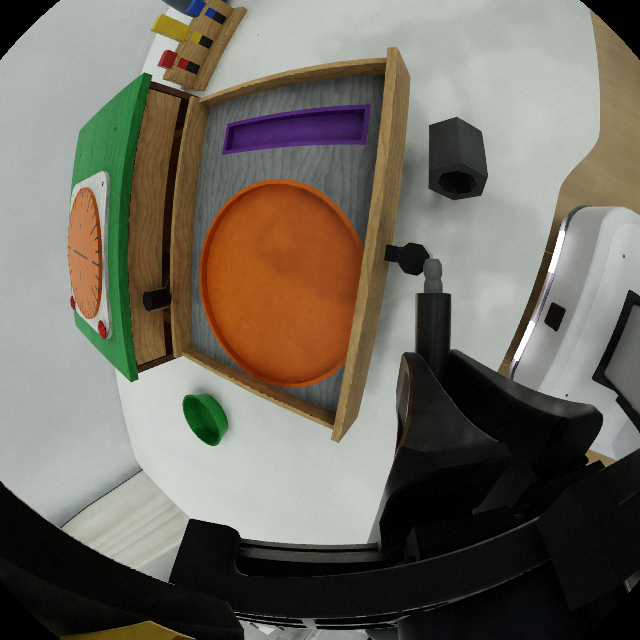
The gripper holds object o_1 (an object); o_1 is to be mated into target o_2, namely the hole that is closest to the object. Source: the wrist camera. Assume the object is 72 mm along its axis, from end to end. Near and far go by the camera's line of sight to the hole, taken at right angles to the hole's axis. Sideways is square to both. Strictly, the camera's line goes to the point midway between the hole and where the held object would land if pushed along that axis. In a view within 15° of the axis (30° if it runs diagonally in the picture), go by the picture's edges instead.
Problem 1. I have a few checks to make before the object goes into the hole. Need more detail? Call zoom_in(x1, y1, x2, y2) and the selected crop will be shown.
zoom_in(280, 60, 610, 390)
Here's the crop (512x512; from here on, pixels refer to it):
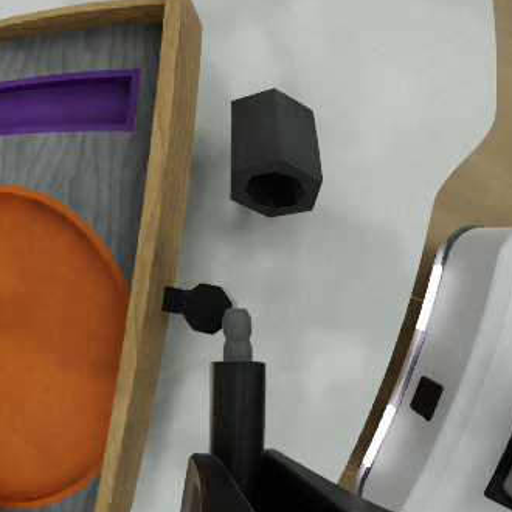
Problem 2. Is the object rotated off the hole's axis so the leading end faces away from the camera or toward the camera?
toward
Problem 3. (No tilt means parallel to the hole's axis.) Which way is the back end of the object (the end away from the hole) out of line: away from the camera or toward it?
Away from the camera
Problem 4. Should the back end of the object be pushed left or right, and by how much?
Left, 6°
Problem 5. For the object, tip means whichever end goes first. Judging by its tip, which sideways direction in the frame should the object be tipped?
Right
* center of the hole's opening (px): (275, 191)
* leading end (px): (236, 309)
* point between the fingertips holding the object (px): (231, 477)
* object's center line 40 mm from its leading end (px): (235, 460)
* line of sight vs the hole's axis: 53°
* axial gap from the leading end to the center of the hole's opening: 42.5 mm
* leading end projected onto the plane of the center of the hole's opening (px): (241, 181)
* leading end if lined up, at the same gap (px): (273, 318)
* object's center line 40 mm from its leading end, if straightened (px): (218, 460)
